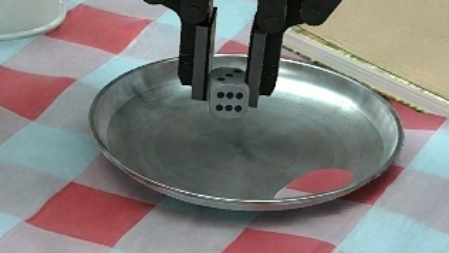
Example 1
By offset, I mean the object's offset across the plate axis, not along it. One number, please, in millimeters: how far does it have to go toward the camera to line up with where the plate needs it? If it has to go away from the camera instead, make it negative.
+7.2 mm
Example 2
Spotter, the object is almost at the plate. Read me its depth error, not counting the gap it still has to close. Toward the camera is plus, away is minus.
-7.2 mm
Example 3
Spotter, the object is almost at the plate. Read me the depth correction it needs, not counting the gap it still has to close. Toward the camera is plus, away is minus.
+7.2 mm
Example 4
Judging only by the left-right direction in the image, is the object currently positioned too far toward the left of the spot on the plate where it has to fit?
Yes
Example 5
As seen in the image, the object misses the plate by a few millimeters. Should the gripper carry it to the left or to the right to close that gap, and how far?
To the right, 9.5 mm
